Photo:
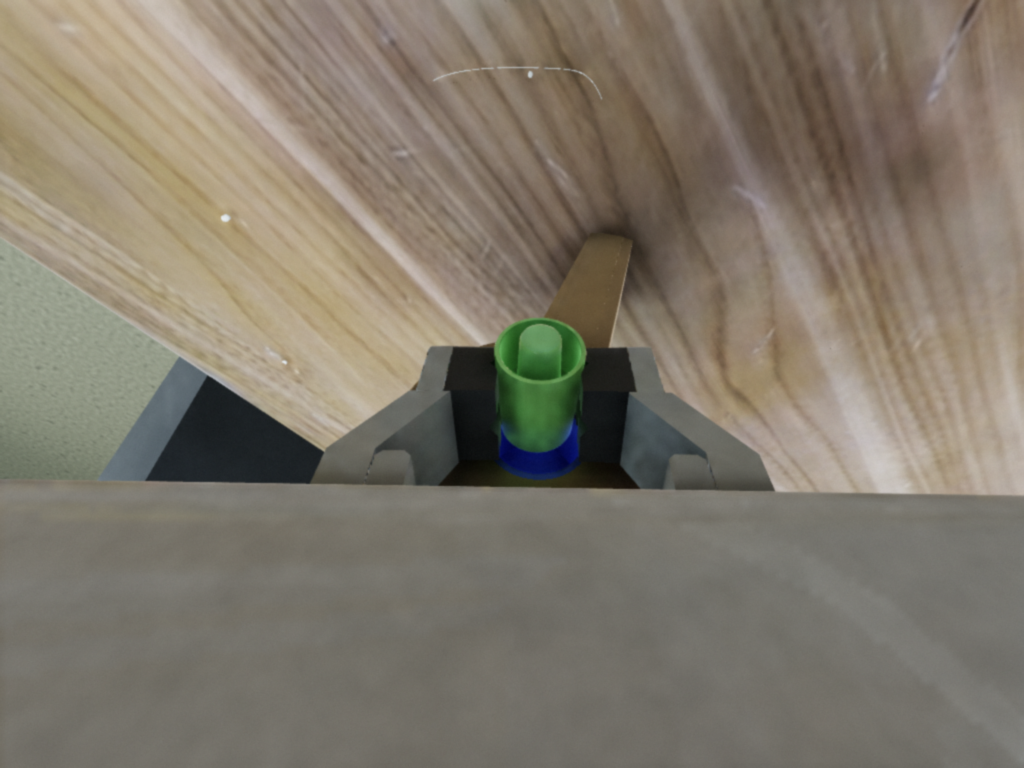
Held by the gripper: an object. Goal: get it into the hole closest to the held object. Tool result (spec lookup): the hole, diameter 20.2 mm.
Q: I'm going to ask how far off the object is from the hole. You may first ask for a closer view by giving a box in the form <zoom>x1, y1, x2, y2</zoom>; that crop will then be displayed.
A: <zoom>370, 260, 630, 520</zoom>
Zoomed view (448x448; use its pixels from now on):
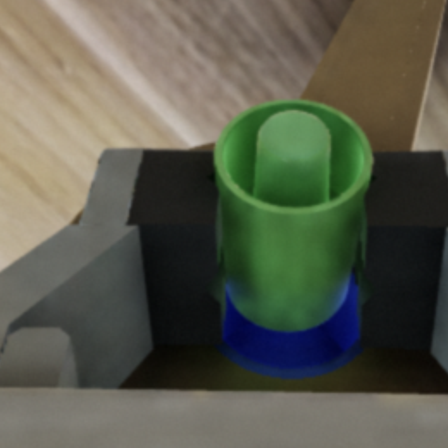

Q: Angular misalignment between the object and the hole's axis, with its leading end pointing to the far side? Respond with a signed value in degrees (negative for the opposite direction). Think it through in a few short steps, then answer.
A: Leading end at (286, 280)
20 mm back along its center line: (292, 177)
If it were straight, that would be at (296, 167)
The difference has a component of 9.8 px to the near side
At about 6.08 px/mm, that's 9.8 / 6.08 = 1.6 mm
Its rear end leans asin(1.6 / 20) = 5° that way, so its leading end points to the far side
So: 5

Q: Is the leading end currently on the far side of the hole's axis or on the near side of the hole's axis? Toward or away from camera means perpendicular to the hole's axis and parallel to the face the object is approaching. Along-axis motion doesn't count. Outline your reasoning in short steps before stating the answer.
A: Leading end at (286, 280), hole at (287, 302)
Gap along the axis ≈ 1.4 mm
Pushed straight in, it lands at (286, 287)
Its miss has a component of 14.8 px to the far side
Scale that way ≈ 6.03 px/mm
Offset = 14.8 / 6.03 = 2.5 mm
So: Far side

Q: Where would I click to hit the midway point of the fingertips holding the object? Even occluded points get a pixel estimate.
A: (292, 189)

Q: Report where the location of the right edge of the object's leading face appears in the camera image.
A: (348, 285)

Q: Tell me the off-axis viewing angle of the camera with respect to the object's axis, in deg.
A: 36°

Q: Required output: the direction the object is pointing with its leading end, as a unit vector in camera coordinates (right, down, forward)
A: [0.00, 0.64, 0.77]

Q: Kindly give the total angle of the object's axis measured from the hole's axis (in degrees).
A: 5°
